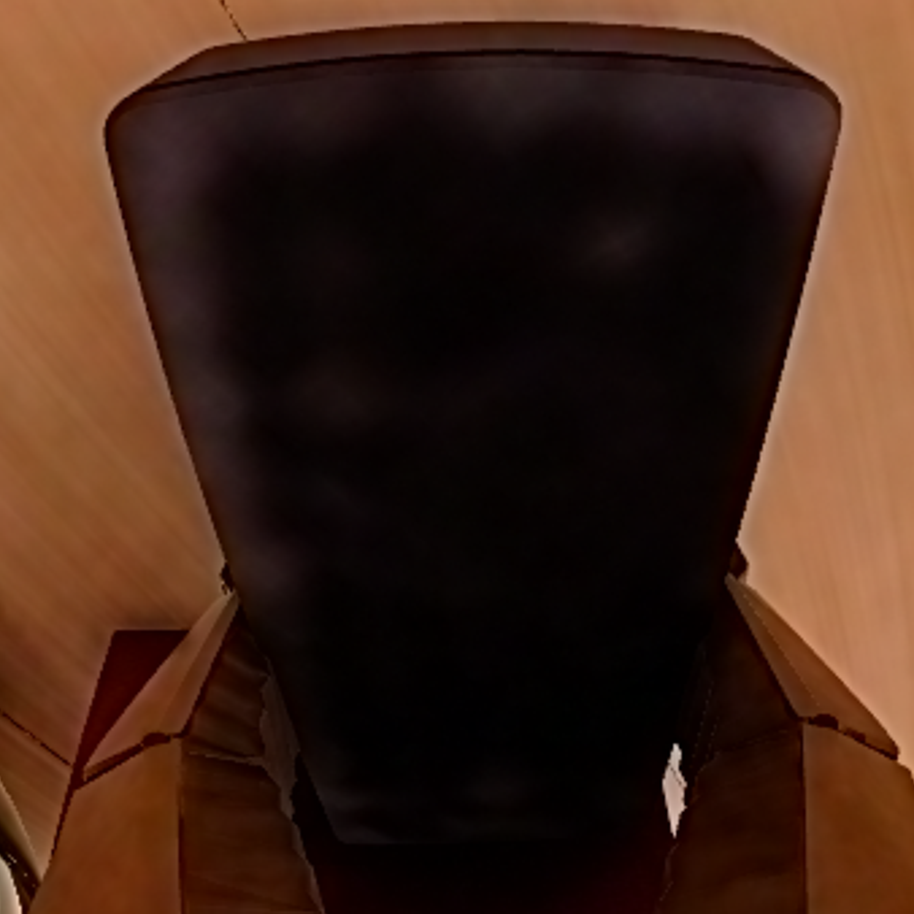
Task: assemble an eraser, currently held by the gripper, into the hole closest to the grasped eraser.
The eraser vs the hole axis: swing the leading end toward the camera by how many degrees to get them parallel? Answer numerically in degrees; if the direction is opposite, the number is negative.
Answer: 1
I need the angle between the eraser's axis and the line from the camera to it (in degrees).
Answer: 31°
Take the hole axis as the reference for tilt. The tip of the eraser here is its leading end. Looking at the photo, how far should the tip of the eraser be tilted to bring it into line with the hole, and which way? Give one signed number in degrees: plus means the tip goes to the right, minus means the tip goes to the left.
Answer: -4°
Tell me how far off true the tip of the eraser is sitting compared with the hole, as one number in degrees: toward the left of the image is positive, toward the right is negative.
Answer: -4°
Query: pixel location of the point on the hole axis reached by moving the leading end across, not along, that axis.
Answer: [311, 783]
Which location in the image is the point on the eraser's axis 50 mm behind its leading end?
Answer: [482, 605]
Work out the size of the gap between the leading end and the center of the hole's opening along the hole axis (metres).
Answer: 0.0043 m
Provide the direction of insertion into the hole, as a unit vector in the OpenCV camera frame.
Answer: [-0.10, 0.67, 0.73]
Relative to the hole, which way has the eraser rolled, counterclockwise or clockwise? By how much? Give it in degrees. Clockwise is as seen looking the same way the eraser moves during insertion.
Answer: Clockwise, 1°
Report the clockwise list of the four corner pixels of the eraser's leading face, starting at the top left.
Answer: [352, 732], [624, 722], [642, 836], [344, 848]
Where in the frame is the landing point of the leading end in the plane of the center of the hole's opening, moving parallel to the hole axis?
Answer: [490, 795]
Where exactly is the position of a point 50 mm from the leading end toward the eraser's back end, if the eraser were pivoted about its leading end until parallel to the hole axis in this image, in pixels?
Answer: [502, 598]
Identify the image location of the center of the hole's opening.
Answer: [314, 795]
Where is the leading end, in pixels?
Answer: [490, 783]
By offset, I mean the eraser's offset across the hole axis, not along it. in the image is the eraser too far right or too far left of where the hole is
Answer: too far right
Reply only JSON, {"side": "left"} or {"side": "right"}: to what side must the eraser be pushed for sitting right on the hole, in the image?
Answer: {"side": "left"}
